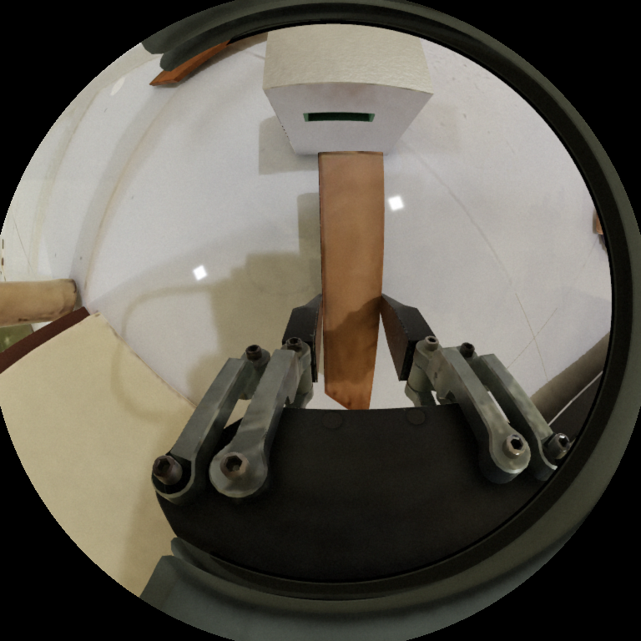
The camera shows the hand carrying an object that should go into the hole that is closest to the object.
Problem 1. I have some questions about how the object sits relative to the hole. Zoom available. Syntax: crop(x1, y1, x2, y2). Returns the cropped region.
crop(200, 50, 520, 370)
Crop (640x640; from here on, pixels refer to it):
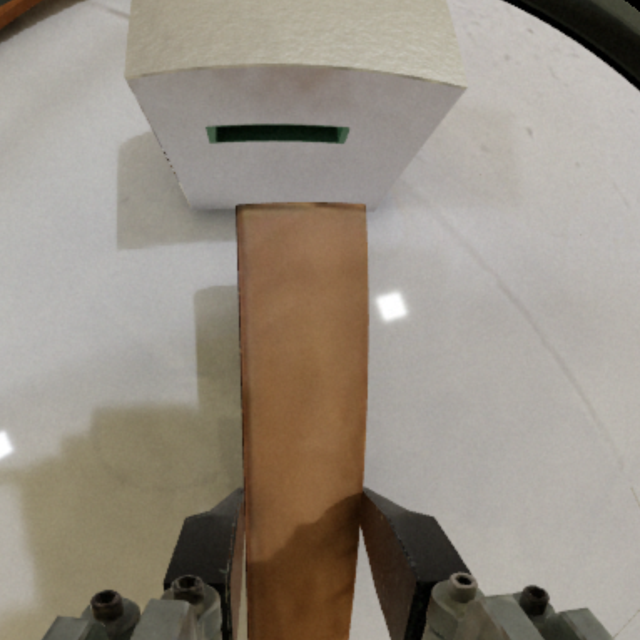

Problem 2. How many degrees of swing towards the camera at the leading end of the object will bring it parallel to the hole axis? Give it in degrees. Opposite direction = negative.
-3

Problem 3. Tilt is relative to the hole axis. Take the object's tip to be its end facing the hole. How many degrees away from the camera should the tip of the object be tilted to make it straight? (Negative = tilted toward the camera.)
3°

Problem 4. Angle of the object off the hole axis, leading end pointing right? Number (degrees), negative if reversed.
0

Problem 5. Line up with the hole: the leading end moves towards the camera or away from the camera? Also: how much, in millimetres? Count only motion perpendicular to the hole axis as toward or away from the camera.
Away, 0.2 mm

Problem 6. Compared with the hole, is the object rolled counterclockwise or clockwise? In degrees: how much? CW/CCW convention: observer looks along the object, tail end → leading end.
Clockwise, 2 degrees
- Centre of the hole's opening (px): (277, 133)
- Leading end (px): (300, 204)
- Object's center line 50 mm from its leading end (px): (304, 381)
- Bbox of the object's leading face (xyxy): [235, 200, 366, 212]
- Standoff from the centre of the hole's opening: 24.0 mm
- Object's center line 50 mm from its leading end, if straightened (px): (303, 382)
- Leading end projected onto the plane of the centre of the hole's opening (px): (296, 132)
